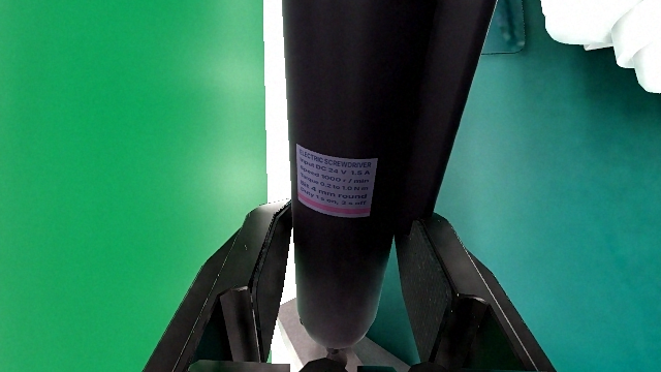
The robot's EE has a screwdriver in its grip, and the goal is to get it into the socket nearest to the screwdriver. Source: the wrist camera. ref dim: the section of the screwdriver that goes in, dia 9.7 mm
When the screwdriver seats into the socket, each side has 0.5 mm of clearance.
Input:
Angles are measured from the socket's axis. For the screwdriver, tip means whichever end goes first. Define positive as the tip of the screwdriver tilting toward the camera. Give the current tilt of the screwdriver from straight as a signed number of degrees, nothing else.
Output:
-9
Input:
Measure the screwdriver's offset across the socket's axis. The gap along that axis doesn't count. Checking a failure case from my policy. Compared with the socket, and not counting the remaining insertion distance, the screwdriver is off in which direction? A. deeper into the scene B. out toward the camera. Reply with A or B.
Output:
A
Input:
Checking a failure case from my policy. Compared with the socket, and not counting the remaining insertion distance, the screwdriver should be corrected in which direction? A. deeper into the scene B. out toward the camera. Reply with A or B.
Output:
B
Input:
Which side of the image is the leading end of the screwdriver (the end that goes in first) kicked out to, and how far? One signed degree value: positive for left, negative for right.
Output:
8°
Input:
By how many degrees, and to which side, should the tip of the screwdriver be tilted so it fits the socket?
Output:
8° to the right
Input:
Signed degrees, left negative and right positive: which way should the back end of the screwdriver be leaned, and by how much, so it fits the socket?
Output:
-8°
